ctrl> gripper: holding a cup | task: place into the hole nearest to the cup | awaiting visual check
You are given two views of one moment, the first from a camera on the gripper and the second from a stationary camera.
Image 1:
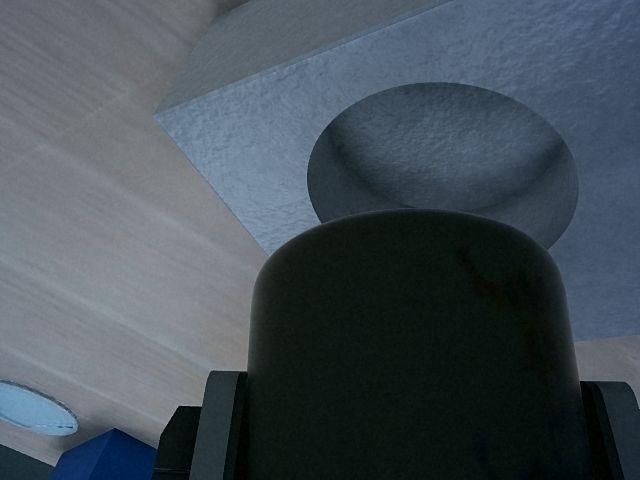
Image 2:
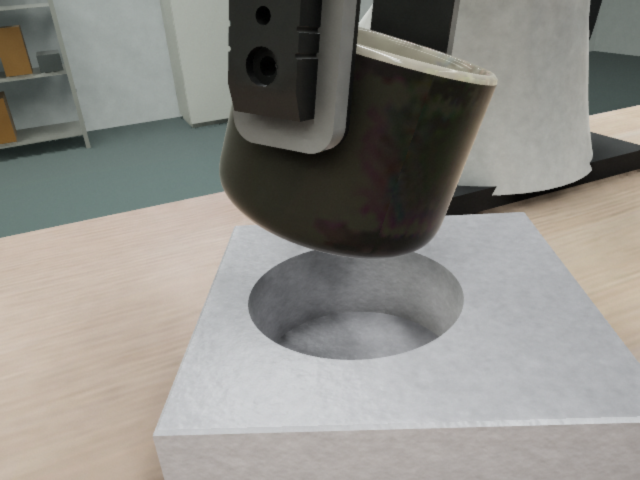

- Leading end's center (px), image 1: [403, 267]
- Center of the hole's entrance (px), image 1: [436, 197]
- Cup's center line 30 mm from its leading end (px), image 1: [411, 427]
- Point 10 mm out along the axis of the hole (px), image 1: [433, 229]
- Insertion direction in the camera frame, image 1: [0.19, -0.73, 0.66]
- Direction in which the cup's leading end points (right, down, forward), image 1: [0.02, -0.90, 0.44]
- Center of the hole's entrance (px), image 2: [354, 292]
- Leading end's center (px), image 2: [324, 213]
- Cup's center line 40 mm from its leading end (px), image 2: [370, 58]
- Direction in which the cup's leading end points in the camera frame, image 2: [-0.26, 0.87, 0.42]
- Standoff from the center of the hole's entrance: 25.9 mm
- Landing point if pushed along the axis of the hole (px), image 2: [330, 297]
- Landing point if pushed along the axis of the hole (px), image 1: [415, 178]
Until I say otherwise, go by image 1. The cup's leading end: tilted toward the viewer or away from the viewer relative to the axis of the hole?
Toward
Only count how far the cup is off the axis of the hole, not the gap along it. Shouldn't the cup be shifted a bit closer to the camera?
No
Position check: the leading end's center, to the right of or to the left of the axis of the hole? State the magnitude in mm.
Left, 5.1 mm
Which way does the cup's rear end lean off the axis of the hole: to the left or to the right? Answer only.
Right
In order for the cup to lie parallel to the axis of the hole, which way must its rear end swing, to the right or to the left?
Left
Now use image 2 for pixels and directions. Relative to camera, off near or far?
Near
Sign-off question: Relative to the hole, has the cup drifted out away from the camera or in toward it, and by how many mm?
In toward the camera, 2.0 mm
